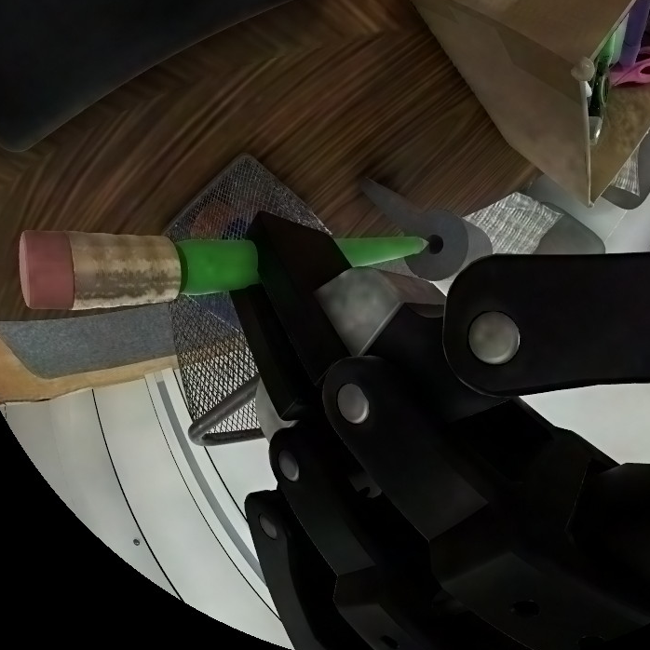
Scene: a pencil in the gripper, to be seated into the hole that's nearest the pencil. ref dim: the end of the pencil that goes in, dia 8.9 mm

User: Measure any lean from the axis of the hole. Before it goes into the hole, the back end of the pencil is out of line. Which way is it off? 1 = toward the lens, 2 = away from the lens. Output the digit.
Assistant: 1

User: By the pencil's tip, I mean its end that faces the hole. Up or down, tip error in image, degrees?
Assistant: Up 6°

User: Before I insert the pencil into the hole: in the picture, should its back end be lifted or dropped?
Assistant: Lifted

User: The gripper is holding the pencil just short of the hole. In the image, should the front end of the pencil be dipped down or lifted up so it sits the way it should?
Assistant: down

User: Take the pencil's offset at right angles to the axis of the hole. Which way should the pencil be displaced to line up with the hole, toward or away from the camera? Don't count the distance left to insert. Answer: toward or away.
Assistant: toward
